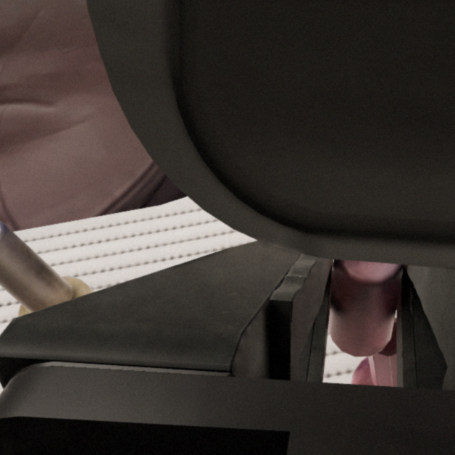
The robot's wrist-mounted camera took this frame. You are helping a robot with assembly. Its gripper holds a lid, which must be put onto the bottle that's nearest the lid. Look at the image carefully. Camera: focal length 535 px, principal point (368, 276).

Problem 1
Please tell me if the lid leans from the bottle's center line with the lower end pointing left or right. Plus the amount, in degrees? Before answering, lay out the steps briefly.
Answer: Lower end at (360, 328)
20 mm back along its center line: (365, 286)
If it were straight, that would be at (352, 284)
The difference has a component of 13.0 px right
At about 4.55 px/mm, that's 13.0 / 4.55 = 2.9 mm
Its back end leans asin(2.9 / 20) = 8° that way, so its lower end points left
Final answer: 8° left
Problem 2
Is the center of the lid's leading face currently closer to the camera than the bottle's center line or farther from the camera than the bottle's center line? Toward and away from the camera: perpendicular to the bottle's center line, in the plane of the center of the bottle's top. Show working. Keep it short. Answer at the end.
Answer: Lower end at (360, 328), bottle at (387, 335)
Gap along the axis ≈ 9.7 mm
Pushed straight on, it lands at (363, 346)
Its miss has a component of 7.2 px closer to the camera
Scale that way ≈ 3.34 px/mm
Offset = 7.2 / 3.34 = 2.2 mm
Final answer: Closer
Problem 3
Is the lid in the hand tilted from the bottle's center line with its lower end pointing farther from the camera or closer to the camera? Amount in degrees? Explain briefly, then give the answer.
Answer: If it were straight, the lid would be seen about 29° from end-on
It's seen about 27° from end-on
Its back end leans 29 - 27 = 2° closer to the camera, so its lower end points farther from the camera
Final answer: 2° farther
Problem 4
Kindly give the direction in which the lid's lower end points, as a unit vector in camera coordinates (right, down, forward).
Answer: [-0.07, 0.54, 0.84]
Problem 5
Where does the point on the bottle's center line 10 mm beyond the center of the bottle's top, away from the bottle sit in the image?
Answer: (386, 316)
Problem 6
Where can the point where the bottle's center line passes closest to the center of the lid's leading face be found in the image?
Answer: (386, 317)
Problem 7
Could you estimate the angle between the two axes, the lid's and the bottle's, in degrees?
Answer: 9
